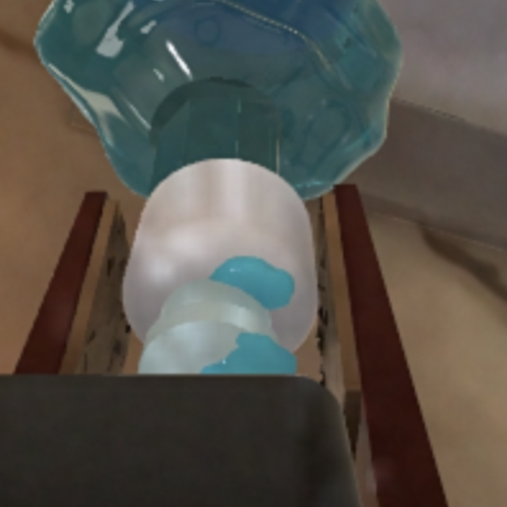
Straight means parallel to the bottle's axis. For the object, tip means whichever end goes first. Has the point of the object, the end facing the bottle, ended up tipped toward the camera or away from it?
Away from it
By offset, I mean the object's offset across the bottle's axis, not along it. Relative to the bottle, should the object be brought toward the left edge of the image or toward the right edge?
It should be brought toward the left edge.
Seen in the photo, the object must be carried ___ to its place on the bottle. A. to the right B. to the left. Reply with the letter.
B
